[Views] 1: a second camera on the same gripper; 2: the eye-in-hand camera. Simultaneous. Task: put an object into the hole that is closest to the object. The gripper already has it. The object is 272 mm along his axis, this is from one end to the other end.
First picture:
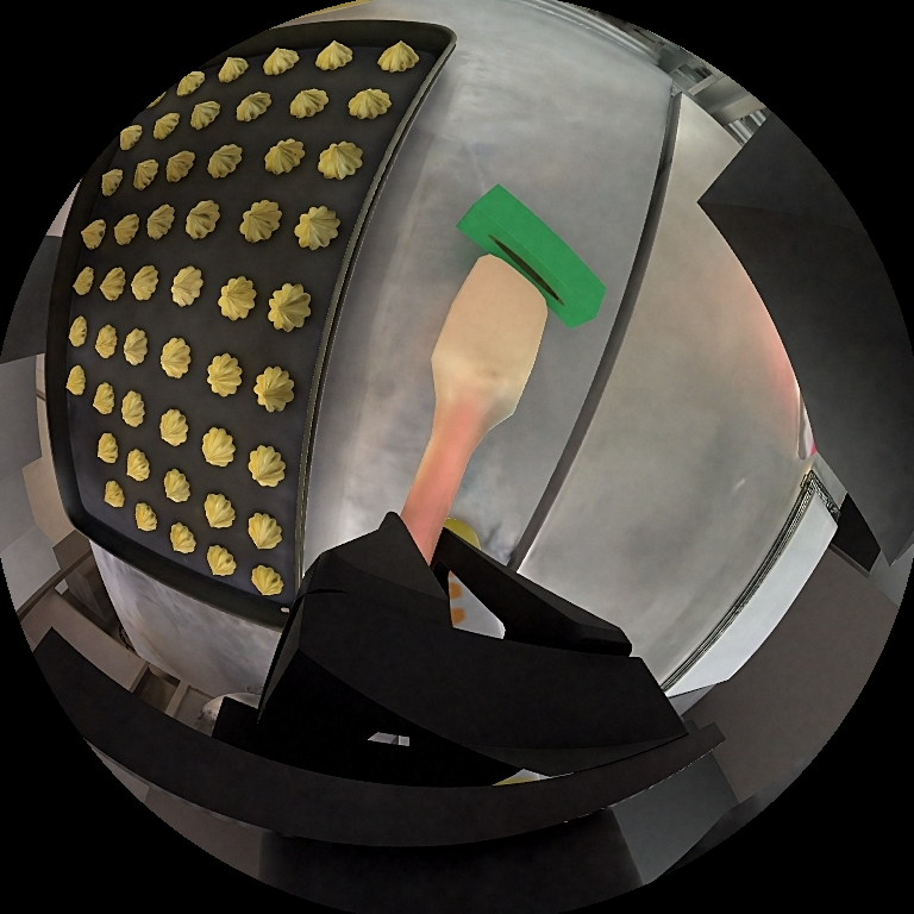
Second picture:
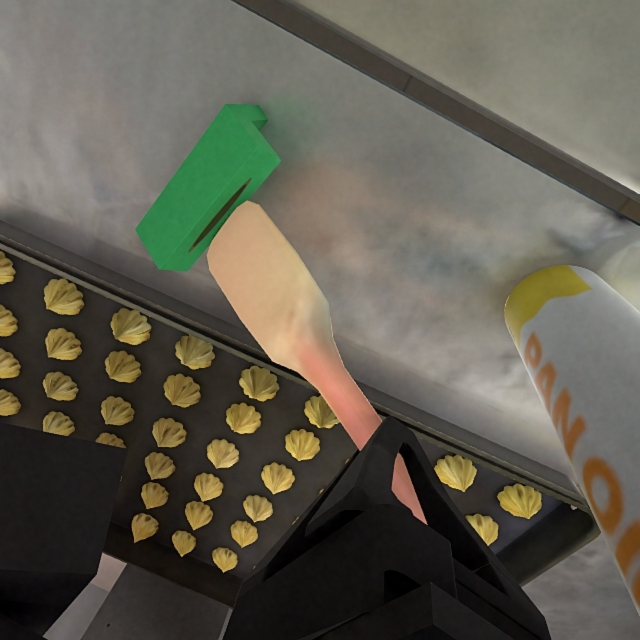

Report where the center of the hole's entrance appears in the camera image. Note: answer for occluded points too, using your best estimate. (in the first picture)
(528, 270)
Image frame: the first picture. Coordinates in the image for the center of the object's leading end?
(519, 274)
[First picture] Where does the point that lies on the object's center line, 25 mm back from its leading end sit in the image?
(509, 299)
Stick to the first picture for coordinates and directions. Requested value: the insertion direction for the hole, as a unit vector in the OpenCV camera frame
[0.47, -0.85, 0.24]
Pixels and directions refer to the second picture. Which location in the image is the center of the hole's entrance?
(218, 217)
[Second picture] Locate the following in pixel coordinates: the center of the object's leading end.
(224, 225)
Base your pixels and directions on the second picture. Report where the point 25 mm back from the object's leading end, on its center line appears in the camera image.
(243, 253)
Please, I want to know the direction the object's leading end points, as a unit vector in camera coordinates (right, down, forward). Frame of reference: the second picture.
[-0.54, -0.74, 0.40]
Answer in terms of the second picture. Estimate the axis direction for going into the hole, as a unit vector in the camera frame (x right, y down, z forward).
[-0.56, -0.79, 0.24]
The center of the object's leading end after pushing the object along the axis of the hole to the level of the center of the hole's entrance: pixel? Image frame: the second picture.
(220, 220)
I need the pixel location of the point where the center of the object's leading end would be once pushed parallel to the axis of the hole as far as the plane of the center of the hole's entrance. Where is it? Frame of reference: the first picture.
(522, 270)
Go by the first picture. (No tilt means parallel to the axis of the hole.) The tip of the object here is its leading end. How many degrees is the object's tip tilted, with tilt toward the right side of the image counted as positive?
-7°
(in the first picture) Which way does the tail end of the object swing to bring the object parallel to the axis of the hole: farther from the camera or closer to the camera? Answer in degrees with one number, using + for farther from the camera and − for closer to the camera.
7
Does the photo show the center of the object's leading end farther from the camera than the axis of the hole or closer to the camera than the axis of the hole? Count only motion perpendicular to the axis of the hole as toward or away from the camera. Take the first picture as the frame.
farther
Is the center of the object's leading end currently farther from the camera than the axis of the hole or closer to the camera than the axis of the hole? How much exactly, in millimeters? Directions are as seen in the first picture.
3.0 mm farther
